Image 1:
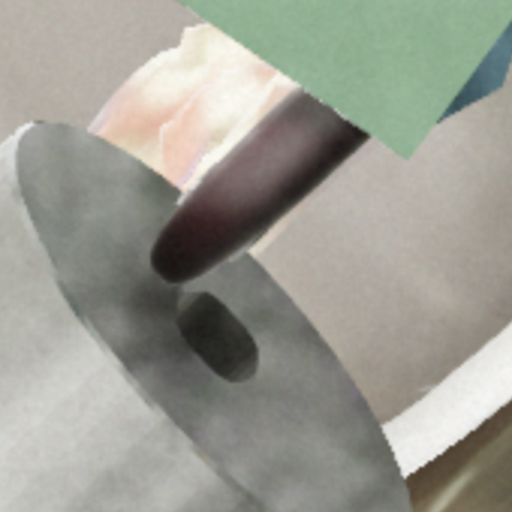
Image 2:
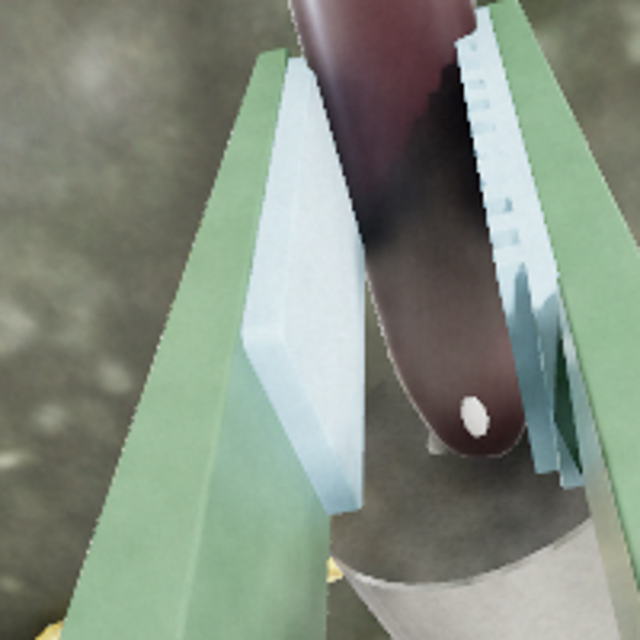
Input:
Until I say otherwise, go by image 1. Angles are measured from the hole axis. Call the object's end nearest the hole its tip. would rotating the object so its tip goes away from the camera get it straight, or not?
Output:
no
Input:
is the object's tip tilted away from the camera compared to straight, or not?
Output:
yes
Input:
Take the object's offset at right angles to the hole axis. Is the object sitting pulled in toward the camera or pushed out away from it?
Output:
Pulled in toward the camera, 1.8 mm.
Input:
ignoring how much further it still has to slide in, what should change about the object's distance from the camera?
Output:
make it farther
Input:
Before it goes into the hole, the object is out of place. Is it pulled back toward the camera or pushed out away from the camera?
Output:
Pulled back
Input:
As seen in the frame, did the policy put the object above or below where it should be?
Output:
Above
